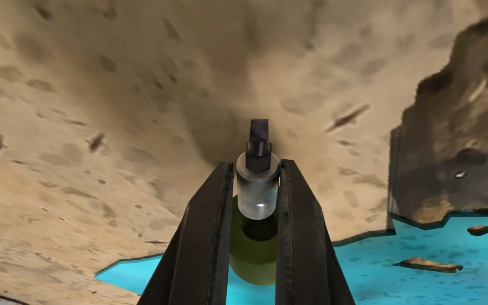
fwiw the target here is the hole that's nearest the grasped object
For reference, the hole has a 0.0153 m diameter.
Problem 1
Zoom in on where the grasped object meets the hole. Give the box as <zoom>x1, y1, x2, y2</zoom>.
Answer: <zoom>140, 85, 360, 305</zoom>
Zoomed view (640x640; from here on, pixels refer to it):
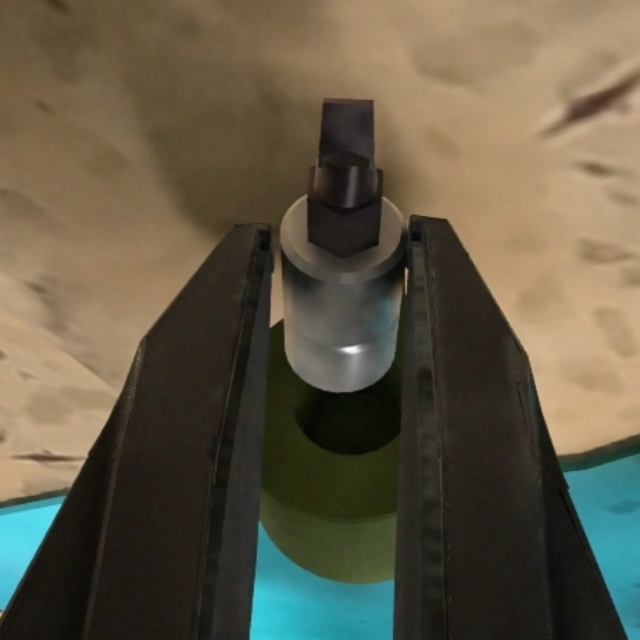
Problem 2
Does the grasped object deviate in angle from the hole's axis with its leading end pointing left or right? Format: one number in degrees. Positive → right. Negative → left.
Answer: -5
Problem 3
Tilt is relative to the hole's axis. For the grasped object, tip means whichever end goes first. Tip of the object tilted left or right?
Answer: Left
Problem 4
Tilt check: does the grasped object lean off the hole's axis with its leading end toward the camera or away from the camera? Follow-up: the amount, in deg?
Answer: Toward, 1°
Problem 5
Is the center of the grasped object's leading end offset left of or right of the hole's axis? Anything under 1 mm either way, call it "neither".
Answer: neither
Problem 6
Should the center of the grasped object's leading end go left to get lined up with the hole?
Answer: No
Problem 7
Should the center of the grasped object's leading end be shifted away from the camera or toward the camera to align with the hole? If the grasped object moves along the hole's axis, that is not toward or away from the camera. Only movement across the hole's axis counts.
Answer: Away
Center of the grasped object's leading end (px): (340, 346)
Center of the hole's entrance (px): (351, 398)
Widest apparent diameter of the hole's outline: 120 px
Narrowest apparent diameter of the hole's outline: 107 px
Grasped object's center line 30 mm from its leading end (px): (346, 146)
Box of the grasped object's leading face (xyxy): [285, 302, 395, 395]
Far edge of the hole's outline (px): (345, 347)
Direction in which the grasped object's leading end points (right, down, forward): [0.01, 0.67, 0.74]
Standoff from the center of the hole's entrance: 20.8 mm
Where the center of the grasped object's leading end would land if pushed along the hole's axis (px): (349, 435)
